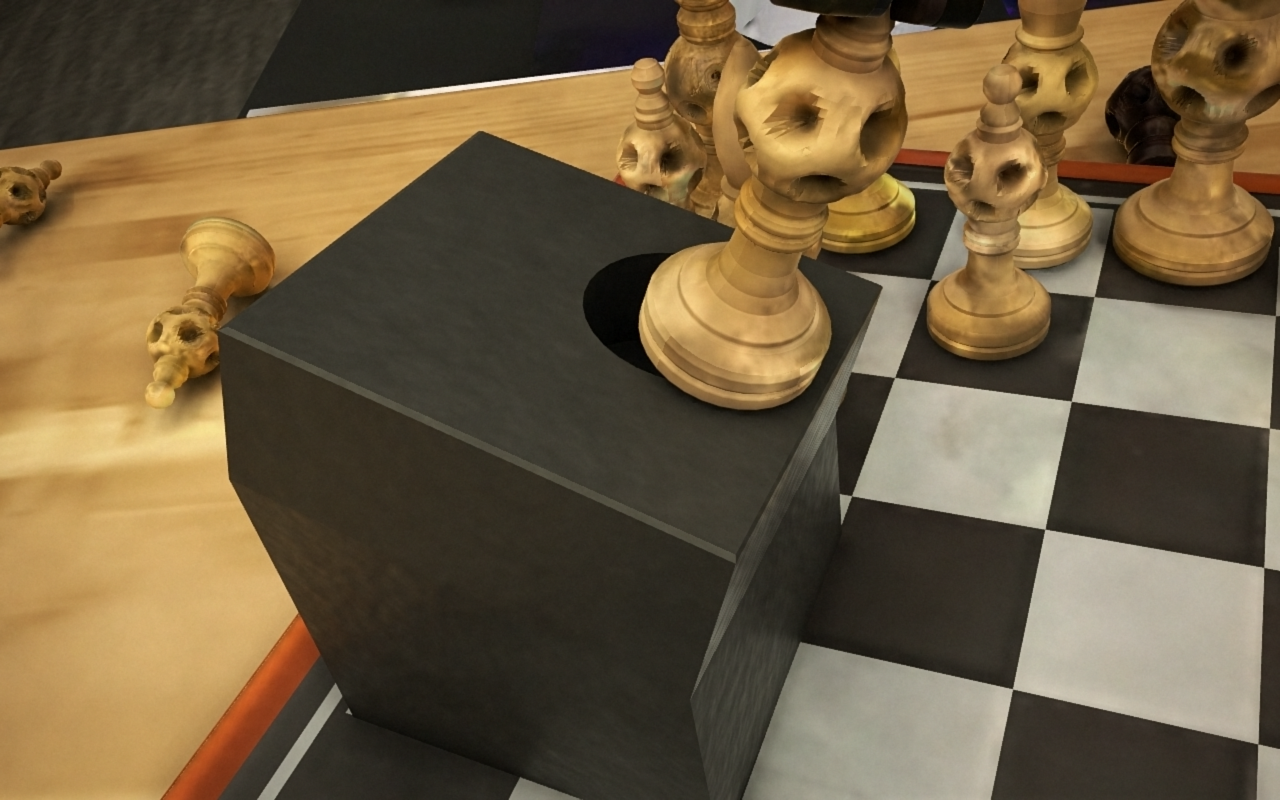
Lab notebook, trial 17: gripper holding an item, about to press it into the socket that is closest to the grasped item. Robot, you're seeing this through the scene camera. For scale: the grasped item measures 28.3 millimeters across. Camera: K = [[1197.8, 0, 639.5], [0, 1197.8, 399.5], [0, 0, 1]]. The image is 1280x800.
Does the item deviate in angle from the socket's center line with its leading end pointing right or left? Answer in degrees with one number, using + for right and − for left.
-3.7

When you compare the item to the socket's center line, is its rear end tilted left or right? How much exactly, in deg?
Right, 3.7 degrees

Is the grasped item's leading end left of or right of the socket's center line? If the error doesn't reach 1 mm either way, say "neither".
Right

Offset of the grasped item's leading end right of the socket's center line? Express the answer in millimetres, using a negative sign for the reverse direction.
7

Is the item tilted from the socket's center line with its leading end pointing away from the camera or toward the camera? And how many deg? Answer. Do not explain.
Away, 8.3 degrees

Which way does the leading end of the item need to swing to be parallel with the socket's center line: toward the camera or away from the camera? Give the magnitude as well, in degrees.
Toward, 8.3 degrees

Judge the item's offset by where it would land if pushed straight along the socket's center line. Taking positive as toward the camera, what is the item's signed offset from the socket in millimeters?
+8 mm

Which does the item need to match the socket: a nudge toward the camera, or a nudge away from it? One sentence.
It needs a nudge away from the camera.
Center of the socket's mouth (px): [688, 314]
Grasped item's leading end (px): [728, 340]
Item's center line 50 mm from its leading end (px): [834, 65]
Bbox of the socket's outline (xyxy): [583, 252, 792, 385]
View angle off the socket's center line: 54.1 degrees
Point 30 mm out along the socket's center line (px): [729, 148]
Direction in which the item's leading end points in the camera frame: [-0.20, 0.63, 0.75]
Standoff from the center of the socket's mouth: 3 mm
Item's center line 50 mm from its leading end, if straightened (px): [814, 30]
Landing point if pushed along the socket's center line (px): [724, 354]
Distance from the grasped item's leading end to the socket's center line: 10 mm
